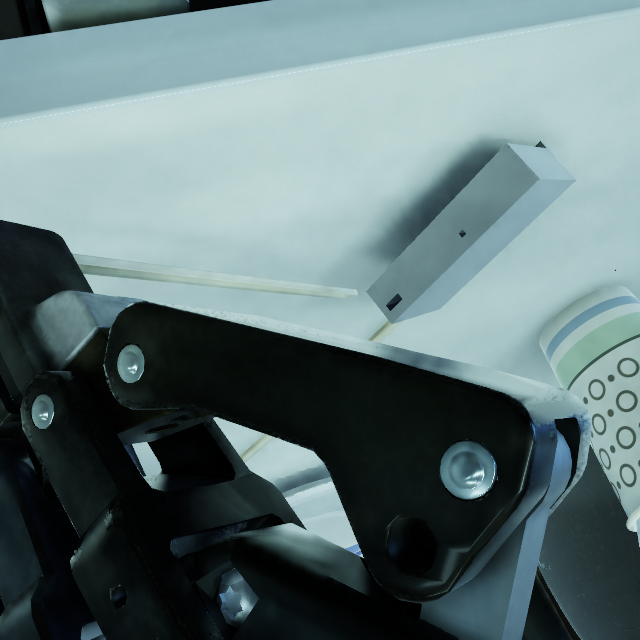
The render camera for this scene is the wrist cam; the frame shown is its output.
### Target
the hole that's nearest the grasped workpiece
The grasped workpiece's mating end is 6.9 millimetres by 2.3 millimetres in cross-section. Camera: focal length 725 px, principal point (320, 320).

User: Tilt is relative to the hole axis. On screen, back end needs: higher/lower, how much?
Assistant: Lower, 9°

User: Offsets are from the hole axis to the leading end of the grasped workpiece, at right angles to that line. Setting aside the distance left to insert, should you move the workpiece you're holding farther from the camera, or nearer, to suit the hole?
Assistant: Farther

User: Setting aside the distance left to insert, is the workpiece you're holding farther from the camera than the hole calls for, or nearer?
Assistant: Nearer

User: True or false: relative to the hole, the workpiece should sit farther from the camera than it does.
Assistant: True

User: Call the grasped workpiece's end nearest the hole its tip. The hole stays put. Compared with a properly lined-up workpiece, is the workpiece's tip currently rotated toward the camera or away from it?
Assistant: The tip is rotated 7° away from the camera.

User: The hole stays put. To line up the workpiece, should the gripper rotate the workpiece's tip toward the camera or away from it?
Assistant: Rotate the tip 7° toward the camera.

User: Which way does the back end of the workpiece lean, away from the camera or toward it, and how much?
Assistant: Toward the camera, 7 degrees.

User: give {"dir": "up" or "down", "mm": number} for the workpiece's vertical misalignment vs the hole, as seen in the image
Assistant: {"dir": "up", "mm": 6.9}

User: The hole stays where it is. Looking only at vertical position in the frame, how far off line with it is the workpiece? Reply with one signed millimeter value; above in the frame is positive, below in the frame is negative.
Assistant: +6.9 mm

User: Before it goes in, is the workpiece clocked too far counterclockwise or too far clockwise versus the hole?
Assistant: clockwise

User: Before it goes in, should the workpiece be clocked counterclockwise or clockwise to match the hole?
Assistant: counterclockwise
